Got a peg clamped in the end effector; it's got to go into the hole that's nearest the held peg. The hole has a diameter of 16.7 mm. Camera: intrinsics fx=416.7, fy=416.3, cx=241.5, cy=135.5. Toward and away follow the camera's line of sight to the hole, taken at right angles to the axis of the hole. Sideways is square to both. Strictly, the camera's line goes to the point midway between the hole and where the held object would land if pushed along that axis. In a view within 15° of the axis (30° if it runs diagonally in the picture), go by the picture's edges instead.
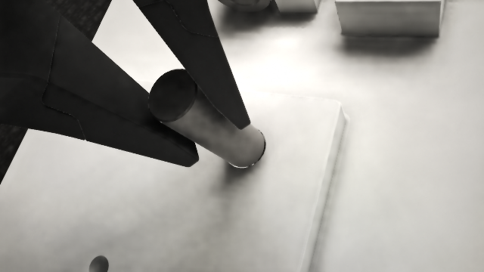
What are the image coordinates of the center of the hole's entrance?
(244, 146)
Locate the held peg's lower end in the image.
(244, 146)
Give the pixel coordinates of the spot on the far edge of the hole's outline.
(232, 133)
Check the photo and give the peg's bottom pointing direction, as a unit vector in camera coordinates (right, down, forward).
[0.41, 0.31, 0.86]
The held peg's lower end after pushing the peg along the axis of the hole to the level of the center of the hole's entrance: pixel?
(247, 149)
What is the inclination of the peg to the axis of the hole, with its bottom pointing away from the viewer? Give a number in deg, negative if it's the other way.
+2
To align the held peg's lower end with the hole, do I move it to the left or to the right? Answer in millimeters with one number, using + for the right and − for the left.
-0.1
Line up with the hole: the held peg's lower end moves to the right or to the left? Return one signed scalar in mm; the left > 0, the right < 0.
+0.1
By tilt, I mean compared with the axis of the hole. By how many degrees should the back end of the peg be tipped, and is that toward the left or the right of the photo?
6°, toward the right.
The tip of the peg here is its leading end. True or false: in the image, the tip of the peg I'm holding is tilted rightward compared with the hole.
True
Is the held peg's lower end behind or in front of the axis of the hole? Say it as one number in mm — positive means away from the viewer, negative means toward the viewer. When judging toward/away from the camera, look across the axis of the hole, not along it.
-1.8
